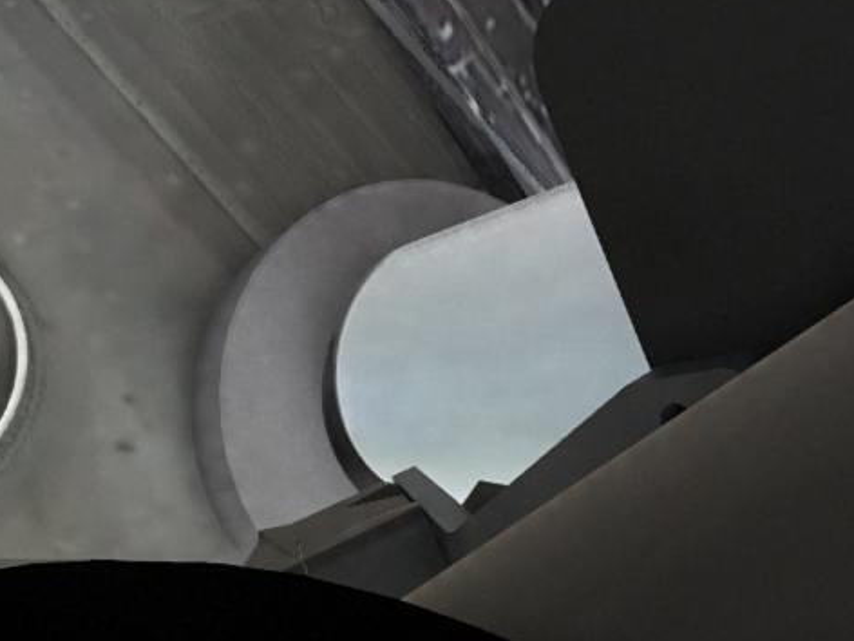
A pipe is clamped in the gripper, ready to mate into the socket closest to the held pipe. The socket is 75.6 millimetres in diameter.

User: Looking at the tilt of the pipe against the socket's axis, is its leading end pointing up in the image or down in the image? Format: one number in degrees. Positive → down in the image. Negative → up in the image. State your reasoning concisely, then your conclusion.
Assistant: Leading end at (451, 367)
50 mm back along its center line: (549, 351)
If it were straight, that would be at (543, 335)
The difference has a component of 16.9 px down in the image
At about 4.11 px/mm, that's 16.9 / 4.11 = 4.1 mm
Its back end leans asin(4.1 / 50) = 5° that way, so its leading end points up in the image
Final answer: -5

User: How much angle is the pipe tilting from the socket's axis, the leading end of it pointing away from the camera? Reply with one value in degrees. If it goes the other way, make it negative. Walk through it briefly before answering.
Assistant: If it were straight, the pipe would be seen about 28° from end-on
It's seen about 29° from end-on
Its back end leans 29 - 28 = 1° farther from the camera, so its leading end points closer to the camera
Final answer: -1
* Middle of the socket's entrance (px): (444, 394)
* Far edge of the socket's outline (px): (549, 359)
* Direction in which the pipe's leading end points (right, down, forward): [-0.52, 0.20, 0.83]
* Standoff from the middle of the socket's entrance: 7.9 mm
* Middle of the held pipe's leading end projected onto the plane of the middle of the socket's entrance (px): (439, 371)
